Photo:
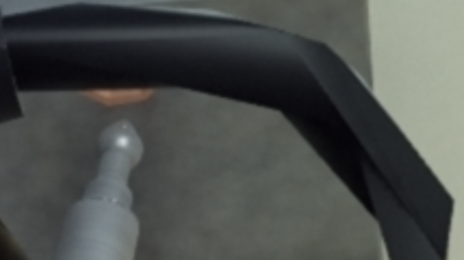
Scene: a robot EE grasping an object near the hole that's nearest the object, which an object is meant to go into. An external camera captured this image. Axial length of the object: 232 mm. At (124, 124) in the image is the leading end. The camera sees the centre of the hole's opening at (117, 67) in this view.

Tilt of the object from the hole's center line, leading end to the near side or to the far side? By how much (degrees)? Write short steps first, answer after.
Leading end at (124, 124)
10 mm back along its center line: (112, 179)
If it were straight, that would be at (127, 176)
The difference has a component of 3.5 px to the far side
At about 6.0 px/mm, that's 3.5 / 6.0 = 0.6 mm
Its back end leans asin(0.6 / 10) = 3° that way, so its leading end points to the near side
Answer: 3 degrees to the near side
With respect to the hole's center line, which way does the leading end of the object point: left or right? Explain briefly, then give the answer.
Leading end at (124, 124)
10 mm back along its center line: (112, 179)
If it were straight, that would be at (127, 176)
The difference has a component of 16.0 px left
At about 8.16 px/mm, that's 16.0 / 8.16 = 2.0 mm
Its back end leans asin(2.0 / 10) = 12° that way, so its leading end points right
Answer: right
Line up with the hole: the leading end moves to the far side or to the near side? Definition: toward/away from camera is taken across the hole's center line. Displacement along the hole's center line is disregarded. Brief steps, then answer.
Leading end at (124, 124), hole at (117, 67)
Gap along the axis ≈ 8.3 mm
Pushed straight in, it lands at (121, 82)
Its miss has a component of 15.0 px to the far side
Scale that way ≈ 6.0 px/mm
Offset = 15.0 / 6.0 = 2.5 mm
Answer: near side
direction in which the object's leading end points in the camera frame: [0.03, -0.73, 0.68]
